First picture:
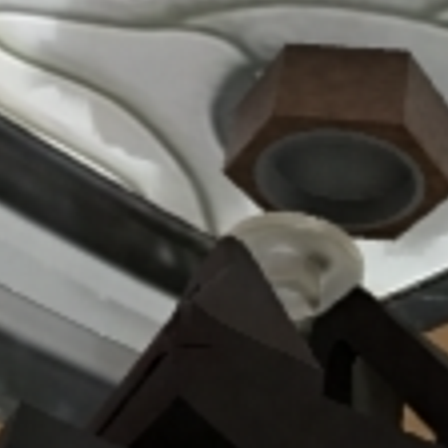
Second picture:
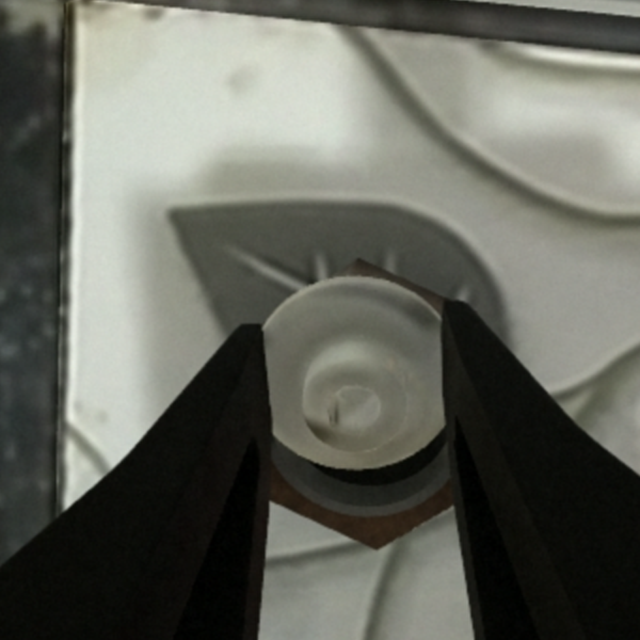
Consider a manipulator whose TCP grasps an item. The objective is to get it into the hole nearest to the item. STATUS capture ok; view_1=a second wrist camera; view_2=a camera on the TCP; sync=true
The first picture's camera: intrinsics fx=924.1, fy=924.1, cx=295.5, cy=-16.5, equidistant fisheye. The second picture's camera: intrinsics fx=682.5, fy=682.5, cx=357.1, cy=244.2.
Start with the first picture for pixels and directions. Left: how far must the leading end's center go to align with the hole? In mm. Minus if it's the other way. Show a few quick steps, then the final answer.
Leading end at (292, 258), hole at (339, 183)
Gap along the axis ≈ 11.8 mm
Pushed straight in, it lands at (299, 211)
Its miss has a component of 34.9 px left
Scale that way ≈ 4.8 px/mm
Offset = 34.9 / 4.8 = 7.3 mm
Final answer: -7.3

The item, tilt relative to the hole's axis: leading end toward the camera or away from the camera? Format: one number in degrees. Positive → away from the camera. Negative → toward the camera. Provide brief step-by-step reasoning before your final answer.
If it were straight, the item would be seen about 60° from end-on
It's seen about 50° from end-on
Its back end leans 60 - 50 = 10° toward the camera, so its leading end points away from the camera
Final answer: 10

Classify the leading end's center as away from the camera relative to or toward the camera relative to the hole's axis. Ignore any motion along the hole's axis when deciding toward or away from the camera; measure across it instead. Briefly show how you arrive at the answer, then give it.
The first picture: leading end at (292, 258), hole at (339, 183)
The second picture: leading end at (355, 368), hole at (362, 422)
Let g be the gap along the axis, d the offset away from the first picture's camera, and s the offset to the right in the first picture
s ≈ -7.3 mm
In the first picture it looks 16.7 mm out along the axis: 0.82 g + 0.58 d + 0.01 s = 16.7
In the second picture it looks -7.3 mm out along the axis: 0.44 g - 0.67 d + 0.59 s = -7.3
Solving: g = 11.8 mm, d = 12.2 mm
Final answer: Away

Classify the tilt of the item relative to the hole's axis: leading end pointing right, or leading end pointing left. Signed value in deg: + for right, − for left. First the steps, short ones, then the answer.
Leading end at (292, 258)
10 mm back along its center line: (285, 295)
If it were straight, that would be at (285, 300)
The difference has a component of 0.9 px left
At about 5.02 px/mm, that's 0.9 / 5.02 = 0.2 mm
Its back end leans asin(0.2 / 10) = 1° that way, so its leading end points right
Final answer: 1
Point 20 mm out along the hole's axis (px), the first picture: (328, 267)
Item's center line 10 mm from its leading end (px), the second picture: (354, 405)
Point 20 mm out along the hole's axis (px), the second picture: (348, 486)
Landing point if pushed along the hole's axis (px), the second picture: (362, 341)
